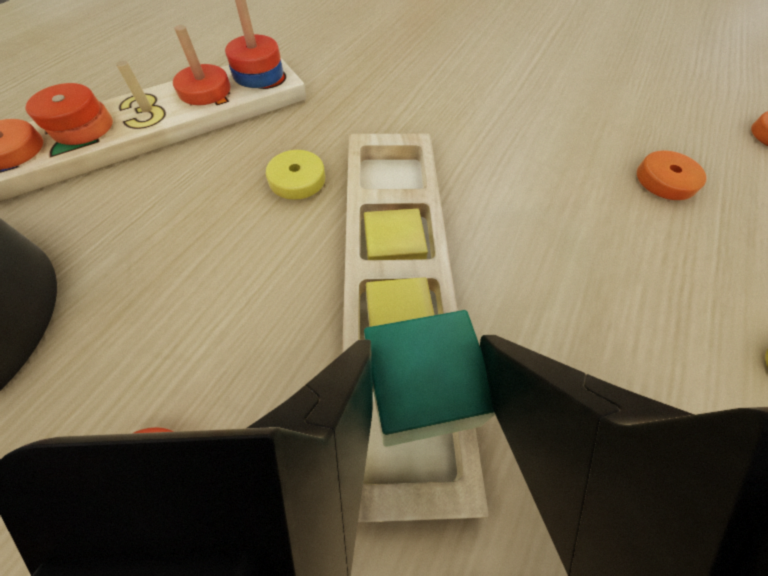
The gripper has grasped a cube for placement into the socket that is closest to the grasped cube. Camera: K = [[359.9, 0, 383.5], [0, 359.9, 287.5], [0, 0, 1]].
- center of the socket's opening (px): (407, 427)
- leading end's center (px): (421, 389)
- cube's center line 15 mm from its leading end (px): (425, 375)
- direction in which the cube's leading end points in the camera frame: [0.00, 0.52, 0.86]
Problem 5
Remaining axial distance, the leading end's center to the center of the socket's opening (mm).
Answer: Hard to tell when looking along the axis: about 18 to 35 mm. A side view would help.
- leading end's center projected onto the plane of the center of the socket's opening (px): (415, 406)
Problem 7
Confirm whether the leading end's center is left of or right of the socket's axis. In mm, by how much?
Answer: 3.3 mm right
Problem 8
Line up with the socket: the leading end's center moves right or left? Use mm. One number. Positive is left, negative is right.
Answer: 3.3
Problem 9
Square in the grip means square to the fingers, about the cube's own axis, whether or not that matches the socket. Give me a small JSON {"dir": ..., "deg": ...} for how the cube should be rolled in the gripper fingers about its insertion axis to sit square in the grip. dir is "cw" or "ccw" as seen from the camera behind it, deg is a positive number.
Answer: {"dir": "cw", "deg": 9}
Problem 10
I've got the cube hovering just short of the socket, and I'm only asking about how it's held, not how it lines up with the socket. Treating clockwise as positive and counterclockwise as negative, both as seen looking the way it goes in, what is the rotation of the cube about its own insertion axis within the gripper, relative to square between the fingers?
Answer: -9°
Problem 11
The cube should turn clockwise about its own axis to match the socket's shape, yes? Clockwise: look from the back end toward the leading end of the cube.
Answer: yes
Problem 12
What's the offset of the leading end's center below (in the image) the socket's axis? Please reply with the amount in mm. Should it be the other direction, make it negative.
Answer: -8.2
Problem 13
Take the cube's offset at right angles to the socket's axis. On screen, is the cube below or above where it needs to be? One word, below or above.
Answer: above
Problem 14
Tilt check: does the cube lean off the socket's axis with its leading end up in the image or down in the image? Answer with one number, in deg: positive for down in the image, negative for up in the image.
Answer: 0
